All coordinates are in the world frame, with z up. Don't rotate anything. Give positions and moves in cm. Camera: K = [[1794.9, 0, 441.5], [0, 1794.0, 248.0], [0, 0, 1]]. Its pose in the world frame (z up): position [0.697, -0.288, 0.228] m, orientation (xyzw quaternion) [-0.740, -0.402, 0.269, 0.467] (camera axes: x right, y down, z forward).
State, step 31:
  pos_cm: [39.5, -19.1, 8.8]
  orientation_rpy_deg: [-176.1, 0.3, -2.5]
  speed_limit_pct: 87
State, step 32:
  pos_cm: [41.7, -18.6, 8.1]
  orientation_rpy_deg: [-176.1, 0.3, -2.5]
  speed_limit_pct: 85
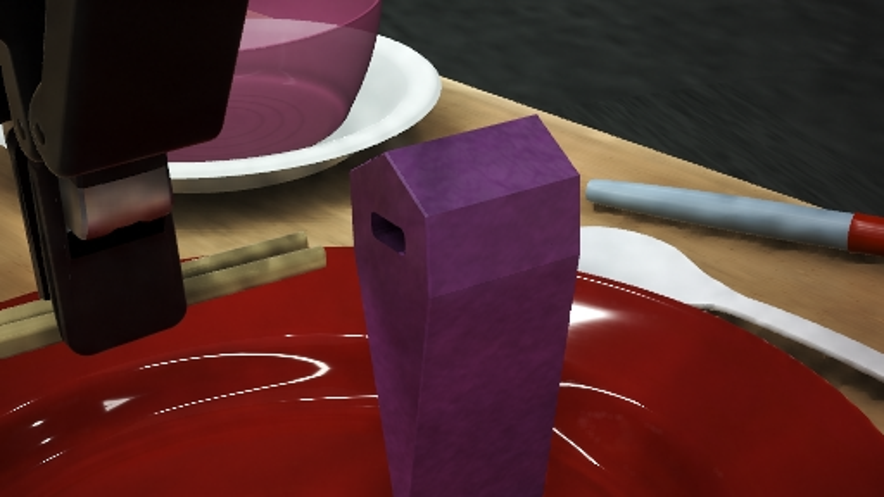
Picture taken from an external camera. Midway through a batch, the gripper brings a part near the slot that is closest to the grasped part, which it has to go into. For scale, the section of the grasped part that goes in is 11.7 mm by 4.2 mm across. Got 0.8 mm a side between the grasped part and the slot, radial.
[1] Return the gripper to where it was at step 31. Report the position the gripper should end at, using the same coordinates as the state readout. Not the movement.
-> [39.5, -19.1, 8.8]

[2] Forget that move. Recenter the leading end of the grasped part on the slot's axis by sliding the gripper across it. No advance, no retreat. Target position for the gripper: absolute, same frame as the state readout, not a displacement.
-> [41.3, -18.6, 7.8]
